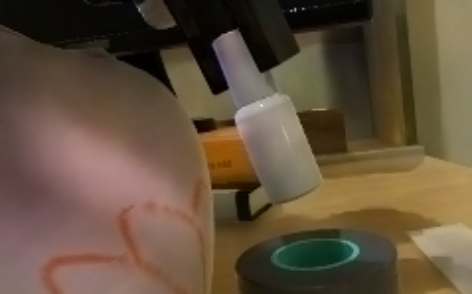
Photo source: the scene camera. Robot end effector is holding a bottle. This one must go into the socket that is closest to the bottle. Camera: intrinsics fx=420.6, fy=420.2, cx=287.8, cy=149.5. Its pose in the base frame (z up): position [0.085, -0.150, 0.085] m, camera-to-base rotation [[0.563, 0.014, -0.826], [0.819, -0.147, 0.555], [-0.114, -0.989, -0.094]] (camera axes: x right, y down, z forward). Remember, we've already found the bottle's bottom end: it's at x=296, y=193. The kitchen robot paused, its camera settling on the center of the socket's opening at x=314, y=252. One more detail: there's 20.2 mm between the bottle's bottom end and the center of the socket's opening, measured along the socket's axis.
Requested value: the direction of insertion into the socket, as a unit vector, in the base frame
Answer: [0.00, 0.00, -1.00]
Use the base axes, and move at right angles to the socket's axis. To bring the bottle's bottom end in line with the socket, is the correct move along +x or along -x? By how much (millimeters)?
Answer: 5.2 mm +x
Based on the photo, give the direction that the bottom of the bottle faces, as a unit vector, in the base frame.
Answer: [0.13, 0.23, -0.96]
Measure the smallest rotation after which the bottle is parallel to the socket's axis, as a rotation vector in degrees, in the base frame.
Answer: [-14, 8, 0]
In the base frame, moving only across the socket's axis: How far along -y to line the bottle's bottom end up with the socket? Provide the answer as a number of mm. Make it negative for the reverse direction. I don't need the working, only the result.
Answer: -1.0
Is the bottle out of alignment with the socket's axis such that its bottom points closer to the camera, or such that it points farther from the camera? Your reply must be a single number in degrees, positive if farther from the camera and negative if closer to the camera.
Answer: 2
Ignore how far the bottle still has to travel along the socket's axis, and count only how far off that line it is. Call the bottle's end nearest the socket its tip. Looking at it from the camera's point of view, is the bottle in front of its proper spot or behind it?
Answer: behind
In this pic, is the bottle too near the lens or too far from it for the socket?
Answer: Too far
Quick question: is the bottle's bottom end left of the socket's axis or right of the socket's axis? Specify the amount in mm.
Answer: 3.8 mm left
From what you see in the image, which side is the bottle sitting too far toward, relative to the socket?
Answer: The left
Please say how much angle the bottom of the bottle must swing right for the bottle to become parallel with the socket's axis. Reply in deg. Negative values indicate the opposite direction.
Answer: -16
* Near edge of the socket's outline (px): x=317, y=267
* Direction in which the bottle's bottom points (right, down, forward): [0.38, 0.92, 0.11]
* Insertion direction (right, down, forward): [0.11, 0.99, 0.09]
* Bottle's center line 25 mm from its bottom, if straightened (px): x=288, y=120
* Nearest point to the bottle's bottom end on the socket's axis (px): x=308, y=194
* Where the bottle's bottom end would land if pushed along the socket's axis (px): x=303, y=250
